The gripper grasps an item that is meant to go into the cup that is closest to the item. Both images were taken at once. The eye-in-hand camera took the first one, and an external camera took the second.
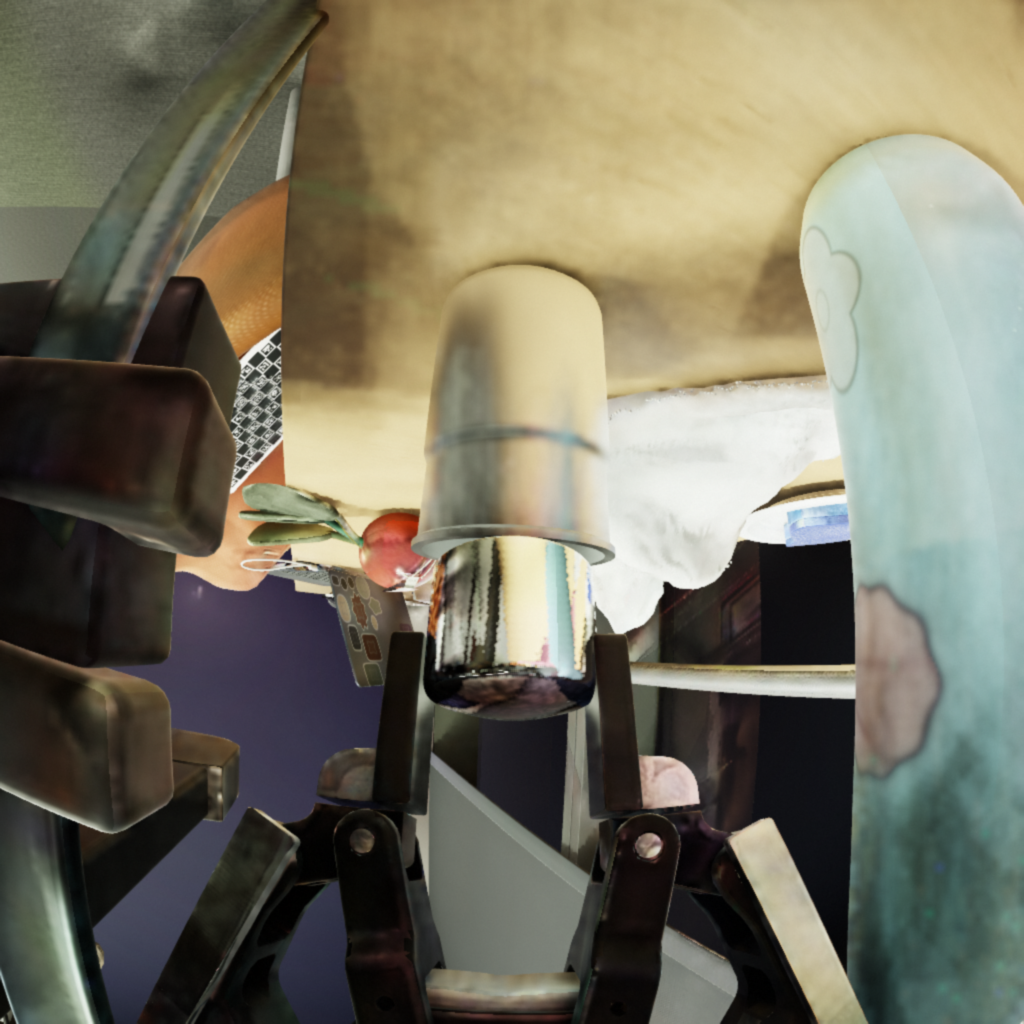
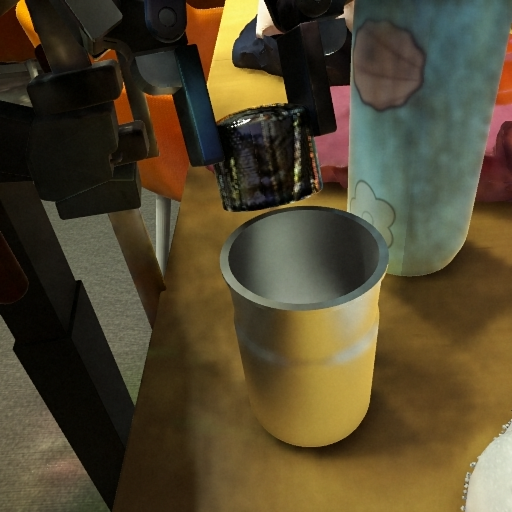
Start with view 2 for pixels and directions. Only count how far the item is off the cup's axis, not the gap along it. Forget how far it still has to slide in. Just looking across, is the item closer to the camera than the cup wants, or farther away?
farther away
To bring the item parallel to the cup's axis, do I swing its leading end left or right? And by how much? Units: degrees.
Left, 8 deg
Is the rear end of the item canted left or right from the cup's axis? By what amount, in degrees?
Left, 8 deg
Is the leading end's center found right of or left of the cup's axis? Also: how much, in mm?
Left, 9.2 mm
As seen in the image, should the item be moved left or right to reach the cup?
Right
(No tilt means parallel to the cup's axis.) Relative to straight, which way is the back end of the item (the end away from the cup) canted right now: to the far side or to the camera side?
Far side
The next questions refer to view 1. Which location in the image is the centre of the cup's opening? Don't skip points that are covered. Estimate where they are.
(513, 553)
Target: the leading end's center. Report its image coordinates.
(512, 577)
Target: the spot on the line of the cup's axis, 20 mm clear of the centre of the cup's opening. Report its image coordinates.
(510, 624)
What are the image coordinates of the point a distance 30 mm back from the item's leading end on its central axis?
(509, 700)
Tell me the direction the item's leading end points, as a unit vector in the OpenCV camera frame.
[0.03, -0.81, 0.59]
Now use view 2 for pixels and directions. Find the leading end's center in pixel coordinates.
(272, 197)
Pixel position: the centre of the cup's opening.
(302, 252)
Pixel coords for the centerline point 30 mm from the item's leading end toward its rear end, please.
(254, 115)
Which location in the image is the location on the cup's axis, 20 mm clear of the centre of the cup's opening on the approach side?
(300, 203)
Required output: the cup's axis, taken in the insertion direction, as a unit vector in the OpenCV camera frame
[0.10, 0.78, 0.62]
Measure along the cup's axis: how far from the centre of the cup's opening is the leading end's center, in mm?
9.4 mm
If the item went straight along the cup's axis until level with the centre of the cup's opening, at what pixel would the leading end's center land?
(274, 218)
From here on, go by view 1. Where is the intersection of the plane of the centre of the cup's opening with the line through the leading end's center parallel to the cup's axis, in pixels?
(514, 538)
